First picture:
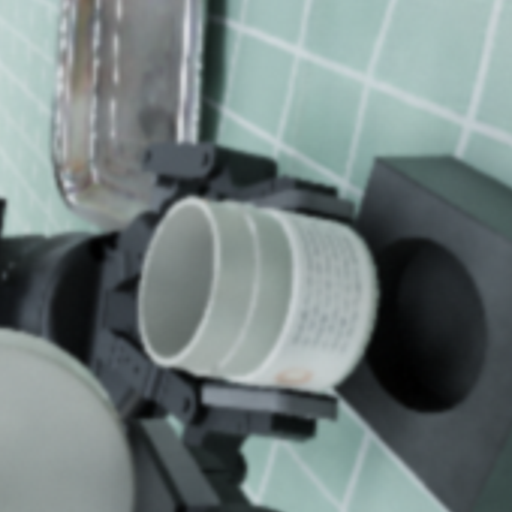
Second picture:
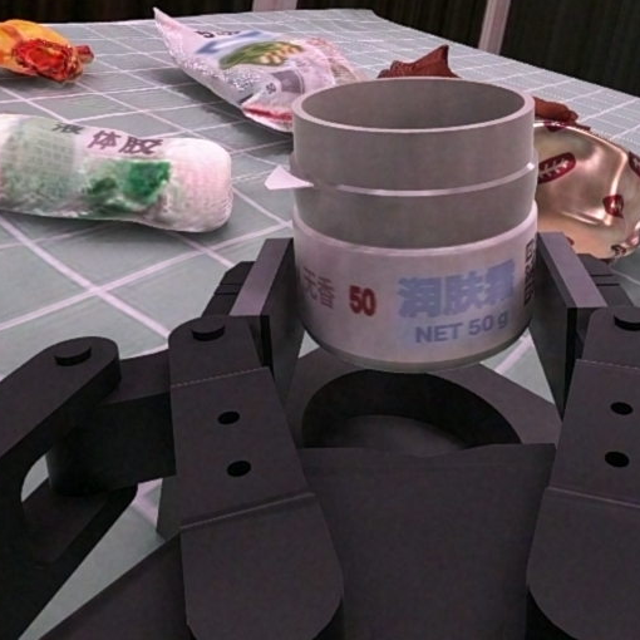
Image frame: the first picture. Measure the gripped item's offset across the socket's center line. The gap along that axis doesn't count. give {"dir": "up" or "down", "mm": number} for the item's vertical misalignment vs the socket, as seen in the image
{"dir": "up", "mm": 6.2}
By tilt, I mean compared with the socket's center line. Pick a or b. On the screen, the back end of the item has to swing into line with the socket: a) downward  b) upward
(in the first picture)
a
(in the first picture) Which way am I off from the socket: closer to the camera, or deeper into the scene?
Closer to the camera.
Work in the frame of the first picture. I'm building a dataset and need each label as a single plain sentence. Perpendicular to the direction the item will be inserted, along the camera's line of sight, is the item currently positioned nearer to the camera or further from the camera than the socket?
It is positioned nearer to the camera.
